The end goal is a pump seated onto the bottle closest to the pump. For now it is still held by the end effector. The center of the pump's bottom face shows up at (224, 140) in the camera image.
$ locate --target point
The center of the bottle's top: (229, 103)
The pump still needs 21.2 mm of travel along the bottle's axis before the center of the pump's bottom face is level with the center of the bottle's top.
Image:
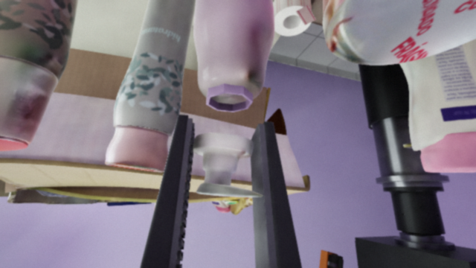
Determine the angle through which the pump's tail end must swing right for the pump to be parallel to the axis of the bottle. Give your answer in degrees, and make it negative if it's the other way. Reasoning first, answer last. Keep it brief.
Leading end at (224, 140)
20 mm back along its center line: (220, 178)
If it were straight, that would be at (223, 178)
The difference has a component of 2.1 px left
At about 1.99 px/mm, that's 2.1 / 1.99 = 1.1 mm
Its tail end leans asin(1.1 / 20) = 3° that way, so its leading end points right
Answer: +3
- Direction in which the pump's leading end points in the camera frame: [0.08, -0.95, 0.29]
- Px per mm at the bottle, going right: 1.8
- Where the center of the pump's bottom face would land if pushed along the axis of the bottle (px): (226, 103)
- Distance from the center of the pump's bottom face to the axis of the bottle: 1.7 mm
